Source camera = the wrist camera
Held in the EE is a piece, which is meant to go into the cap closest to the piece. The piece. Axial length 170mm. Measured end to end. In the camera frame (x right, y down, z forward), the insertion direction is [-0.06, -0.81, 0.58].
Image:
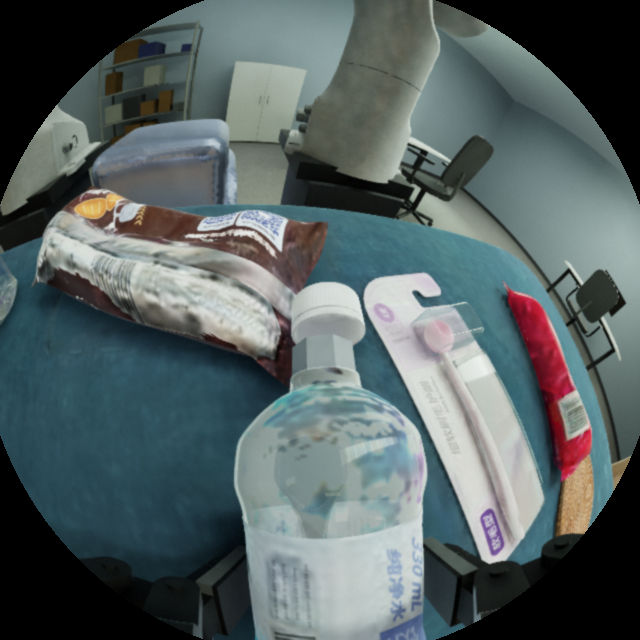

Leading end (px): (323, 350)
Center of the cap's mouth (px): (328, 335)
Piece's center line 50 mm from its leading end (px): (331, 481)
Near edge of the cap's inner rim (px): (327, 315)
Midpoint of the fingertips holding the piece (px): (336, 572)
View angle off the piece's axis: 62°
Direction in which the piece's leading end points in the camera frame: [-0.05, -0.81, 0.59]
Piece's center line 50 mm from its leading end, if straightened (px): (332, 481)
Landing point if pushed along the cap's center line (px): (322, 338)

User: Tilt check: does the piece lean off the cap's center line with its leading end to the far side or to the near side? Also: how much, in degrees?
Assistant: Far side, 1°

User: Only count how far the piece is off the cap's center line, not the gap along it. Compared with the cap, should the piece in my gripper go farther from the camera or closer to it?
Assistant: It should go closer to the camera.

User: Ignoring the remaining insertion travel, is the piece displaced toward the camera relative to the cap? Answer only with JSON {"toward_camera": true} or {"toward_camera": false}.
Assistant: {"toward_camera": false}

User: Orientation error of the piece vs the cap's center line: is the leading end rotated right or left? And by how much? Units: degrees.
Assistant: Right, 1°

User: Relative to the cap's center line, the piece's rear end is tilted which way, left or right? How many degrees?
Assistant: Left, 1°
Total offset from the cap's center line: 3.1 mm
